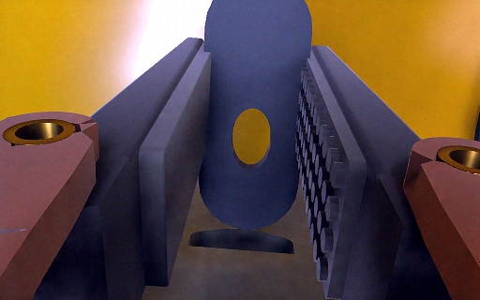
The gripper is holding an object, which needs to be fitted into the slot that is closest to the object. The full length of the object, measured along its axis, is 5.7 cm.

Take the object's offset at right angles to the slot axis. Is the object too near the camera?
Yes

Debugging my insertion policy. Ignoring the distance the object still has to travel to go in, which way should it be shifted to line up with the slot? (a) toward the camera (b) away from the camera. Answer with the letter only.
b

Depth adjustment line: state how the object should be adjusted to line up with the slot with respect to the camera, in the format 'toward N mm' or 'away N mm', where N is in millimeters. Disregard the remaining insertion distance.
away 9.4 mm

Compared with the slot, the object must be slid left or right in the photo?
Left

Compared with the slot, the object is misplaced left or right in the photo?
Right

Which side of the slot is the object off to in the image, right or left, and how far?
Right, 0.7 mm

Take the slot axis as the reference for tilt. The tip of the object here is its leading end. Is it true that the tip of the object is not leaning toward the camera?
No

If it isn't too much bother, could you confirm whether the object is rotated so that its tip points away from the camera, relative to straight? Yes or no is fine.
No
